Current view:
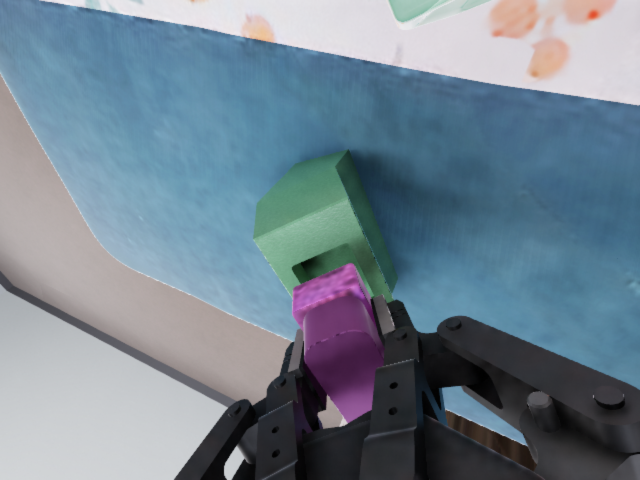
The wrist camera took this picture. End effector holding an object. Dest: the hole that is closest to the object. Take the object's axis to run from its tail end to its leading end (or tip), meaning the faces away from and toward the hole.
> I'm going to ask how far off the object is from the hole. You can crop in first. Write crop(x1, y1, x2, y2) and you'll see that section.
crop(170, 160, 490, 480)
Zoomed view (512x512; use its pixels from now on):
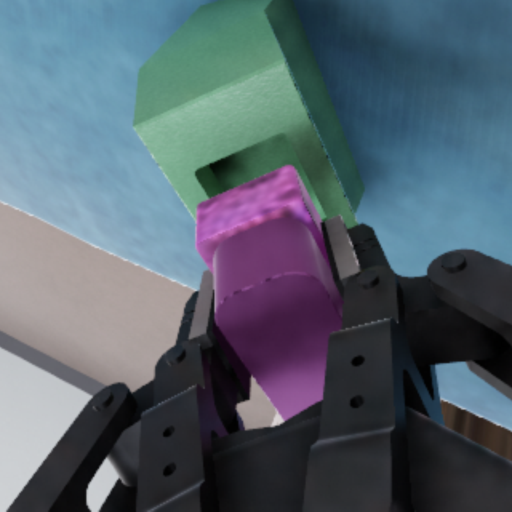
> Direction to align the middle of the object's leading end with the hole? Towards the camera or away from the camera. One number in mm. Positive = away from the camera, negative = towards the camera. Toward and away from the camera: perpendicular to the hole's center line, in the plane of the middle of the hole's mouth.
6.3
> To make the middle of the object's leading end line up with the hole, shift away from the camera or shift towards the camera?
Away
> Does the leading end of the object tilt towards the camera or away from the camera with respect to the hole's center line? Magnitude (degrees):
Away, 5°
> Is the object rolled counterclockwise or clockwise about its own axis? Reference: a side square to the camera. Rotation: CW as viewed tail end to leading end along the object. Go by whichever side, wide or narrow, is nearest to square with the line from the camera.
Counterclockwise
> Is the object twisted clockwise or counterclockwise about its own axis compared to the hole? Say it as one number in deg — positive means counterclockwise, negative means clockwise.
1
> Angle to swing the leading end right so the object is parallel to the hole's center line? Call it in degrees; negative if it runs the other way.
-2
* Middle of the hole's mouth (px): (274, 216)
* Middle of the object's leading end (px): (284, 257)
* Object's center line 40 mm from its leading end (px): (304, 360)
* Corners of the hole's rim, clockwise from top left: (192, 171), (284, 131), (345, 256), (265, 288)
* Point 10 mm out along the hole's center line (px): (278, 235)
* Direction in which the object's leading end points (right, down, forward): [-0.05, -0.46, 0.89]
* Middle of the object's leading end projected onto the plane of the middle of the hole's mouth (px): (271, 204)
